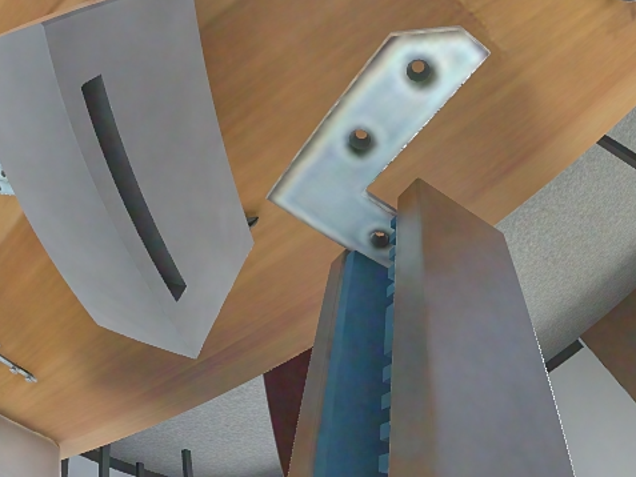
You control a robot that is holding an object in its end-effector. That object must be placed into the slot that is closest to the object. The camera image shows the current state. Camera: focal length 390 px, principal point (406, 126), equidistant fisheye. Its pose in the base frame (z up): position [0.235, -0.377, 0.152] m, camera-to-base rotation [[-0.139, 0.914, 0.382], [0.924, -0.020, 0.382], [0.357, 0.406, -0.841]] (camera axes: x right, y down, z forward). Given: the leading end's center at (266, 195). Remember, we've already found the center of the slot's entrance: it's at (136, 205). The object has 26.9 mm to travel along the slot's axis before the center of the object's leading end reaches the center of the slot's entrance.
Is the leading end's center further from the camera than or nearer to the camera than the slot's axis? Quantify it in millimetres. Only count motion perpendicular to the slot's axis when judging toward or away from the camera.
7 mm further

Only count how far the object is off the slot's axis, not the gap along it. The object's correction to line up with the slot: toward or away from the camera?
Toward

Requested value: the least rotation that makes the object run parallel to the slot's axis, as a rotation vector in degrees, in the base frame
[2, 2, -4]

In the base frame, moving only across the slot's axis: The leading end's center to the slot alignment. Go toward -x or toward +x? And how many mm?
0 mm

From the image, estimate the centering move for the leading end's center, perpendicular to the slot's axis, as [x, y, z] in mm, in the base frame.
[-0.3, -3.5, 7.3]

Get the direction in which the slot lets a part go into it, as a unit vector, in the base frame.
[0.17, -0.89, -0.42]

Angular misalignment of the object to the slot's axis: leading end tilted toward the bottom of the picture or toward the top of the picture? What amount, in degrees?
5° down

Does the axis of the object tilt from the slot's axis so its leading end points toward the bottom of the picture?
yes

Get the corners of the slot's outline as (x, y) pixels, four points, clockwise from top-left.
(80, 85), (101, 73), (186, 286), (176, 303)

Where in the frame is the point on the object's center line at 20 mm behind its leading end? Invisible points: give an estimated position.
(370, 190)

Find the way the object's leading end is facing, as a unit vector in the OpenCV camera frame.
[-0.99, 0.09, 0.07]

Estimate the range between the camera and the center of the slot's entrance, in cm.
8.5 cm

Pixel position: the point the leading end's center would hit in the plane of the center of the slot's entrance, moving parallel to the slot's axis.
(158, 187)

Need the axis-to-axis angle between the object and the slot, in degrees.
5
